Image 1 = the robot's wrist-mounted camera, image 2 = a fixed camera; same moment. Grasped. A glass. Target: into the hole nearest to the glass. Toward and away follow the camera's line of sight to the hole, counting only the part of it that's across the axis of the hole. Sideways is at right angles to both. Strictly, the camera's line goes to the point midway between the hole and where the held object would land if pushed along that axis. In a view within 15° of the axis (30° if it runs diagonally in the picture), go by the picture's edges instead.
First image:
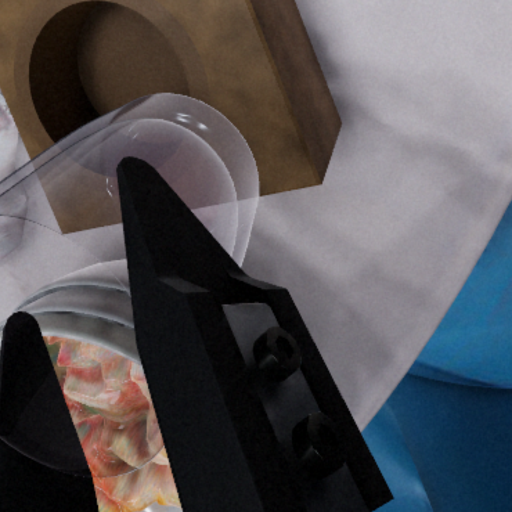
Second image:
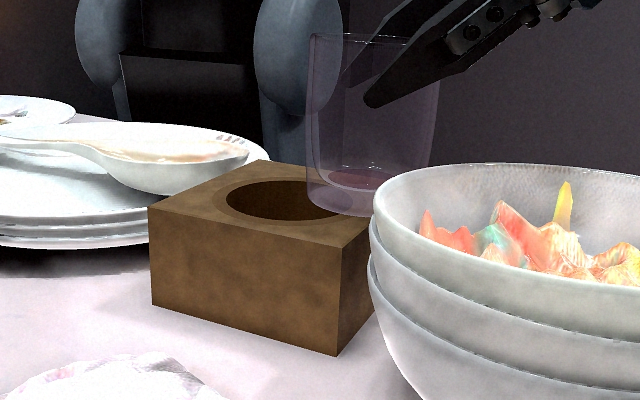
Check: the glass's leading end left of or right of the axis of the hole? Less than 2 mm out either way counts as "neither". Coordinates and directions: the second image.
Right

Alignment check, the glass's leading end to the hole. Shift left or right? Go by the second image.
Left

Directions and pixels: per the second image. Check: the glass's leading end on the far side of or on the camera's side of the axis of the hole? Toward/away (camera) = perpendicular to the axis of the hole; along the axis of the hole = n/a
Far side

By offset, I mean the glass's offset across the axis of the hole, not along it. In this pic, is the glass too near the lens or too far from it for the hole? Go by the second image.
Too far

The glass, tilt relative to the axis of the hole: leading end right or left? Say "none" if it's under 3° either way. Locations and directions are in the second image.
none
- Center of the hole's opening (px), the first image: (104, 92)
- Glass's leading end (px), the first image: (177, 171)
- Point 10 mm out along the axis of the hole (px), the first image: (86, 102)
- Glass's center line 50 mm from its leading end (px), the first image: (88, 280)
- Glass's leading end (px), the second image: (362, 199)
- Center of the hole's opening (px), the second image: (289, 198)
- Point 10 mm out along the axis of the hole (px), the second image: (290, 176)
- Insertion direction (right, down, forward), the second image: [-0.04, 0.95, 0.32]
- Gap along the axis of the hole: 1 mm
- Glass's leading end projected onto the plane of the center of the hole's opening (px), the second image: (362, 201)
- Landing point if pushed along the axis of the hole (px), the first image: (178, 170)
